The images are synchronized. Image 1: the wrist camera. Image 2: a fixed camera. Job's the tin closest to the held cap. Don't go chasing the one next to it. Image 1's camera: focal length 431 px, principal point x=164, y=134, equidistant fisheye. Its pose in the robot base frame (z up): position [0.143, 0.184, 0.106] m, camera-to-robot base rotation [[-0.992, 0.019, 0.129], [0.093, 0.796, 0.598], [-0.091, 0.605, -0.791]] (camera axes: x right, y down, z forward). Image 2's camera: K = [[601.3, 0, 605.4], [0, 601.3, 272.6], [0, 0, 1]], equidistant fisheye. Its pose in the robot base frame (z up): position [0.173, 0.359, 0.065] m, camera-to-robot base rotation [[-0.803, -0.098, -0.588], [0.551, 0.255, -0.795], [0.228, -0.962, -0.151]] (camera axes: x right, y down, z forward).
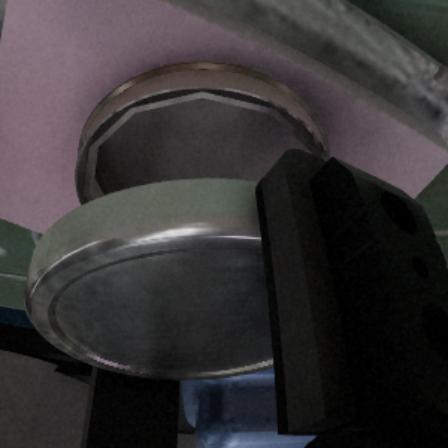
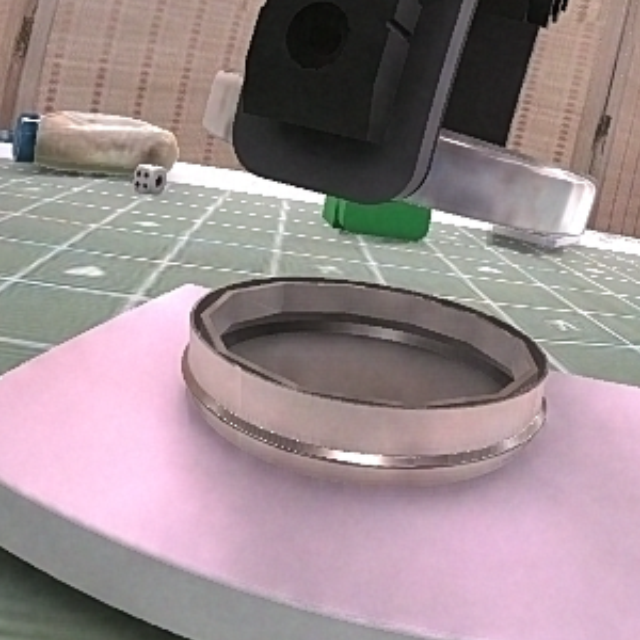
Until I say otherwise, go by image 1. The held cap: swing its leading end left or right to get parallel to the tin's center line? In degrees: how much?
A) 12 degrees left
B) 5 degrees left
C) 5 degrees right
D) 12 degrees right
C

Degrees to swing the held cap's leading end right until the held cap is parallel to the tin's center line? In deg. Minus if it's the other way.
5

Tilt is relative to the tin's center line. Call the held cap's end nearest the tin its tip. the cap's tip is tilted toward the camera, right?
yes

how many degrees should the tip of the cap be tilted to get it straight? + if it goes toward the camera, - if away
-3°
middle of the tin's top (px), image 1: x=202, y=198
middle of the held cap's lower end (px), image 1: x=197, y=291
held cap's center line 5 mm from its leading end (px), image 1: x=198, y=312
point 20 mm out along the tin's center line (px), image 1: x=199, y=265
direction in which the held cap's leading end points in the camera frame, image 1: [0.01, -0.64, 0.77]
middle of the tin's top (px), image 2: x=371, y=327
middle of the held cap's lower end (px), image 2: x=395, y=172
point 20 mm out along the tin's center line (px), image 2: x=389, y=214
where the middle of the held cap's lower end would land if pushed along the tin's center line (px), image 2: x=369, y=326
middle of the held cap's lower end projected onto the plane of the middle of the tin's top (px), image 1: x=201, y=196
